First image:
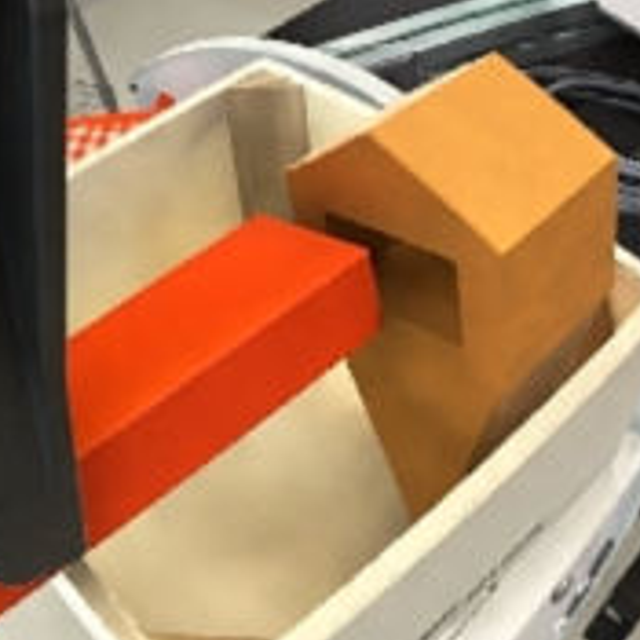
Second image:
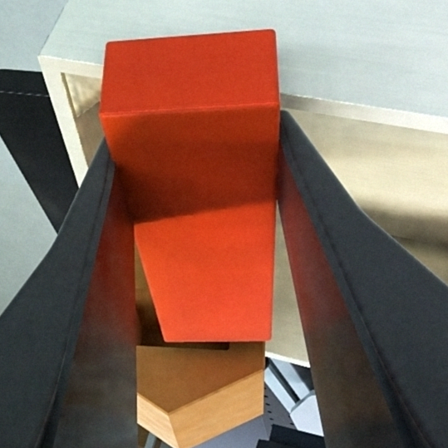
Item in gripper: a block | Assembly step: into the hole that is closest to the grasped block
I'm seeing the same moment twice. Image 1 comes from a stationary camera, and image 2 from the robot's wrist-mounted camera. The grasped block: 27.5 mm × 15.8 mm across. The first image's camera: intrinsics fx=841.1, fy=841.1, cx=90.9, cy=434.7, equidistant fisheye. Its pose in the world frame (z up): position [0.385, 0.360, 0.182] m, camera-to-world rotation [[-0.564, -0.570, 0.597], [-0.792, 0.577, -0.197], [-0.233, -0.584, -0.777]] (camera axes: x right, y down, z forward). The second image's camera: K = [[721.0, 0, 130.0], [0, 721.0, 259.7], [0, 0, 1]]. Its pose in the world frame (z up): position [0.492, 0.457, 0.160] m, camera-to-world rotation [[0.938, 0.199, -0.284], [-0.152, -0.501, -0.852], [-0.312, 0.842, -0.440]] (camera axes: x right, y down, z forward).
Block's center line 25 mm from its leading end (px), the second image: (211, 269)
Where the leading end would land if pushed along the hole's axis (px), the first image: (344, 250)
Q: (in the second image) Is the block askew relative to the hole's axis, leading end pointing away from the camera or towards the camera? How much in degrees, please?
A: 1.0° away
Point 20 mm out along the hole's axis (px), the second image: (169, 283)
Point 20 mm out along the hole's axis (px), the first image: (310, 340)
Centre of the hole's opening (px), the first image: (392, 276)
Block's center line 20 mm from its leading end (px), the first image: (235, 327)
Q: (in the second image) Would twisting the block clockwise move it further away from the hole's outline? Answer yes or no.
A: No
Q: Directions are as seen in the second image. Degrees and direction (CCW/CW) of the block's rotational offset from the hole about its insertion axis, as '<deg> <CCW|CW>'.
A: 3.7 CCW
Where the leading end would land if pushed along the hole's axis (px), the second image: (218, 324)
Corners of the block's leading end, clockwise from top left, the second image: (166, 288), (269, 286), (271, 341), (164, 342)
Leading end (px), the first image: (320, 267)
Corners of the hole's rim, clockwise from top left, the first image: (322, 209), (456, 261), (463, 349), (339, 289)
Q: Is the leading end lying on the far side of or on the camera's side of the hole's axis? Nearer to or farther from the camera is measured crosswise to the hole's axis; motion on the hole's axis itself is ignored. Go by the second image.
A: Camera's side
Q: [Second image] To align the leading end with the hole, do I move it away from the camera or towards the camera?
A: Away
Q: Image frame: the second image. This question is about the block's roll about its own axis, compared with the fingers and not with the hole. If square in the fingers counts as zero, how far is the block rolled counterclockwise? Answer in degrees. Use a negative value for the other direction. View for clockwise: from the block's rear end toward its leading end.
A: -5.0
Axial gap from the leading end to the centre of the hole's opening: 0.0060 m
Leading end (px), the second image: (217, 314)
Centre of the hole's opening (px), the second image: (177, 318)
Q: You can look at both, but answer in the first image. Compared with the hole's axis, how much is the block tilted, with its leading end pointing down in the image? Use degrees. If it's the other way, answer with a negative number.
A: 0.8
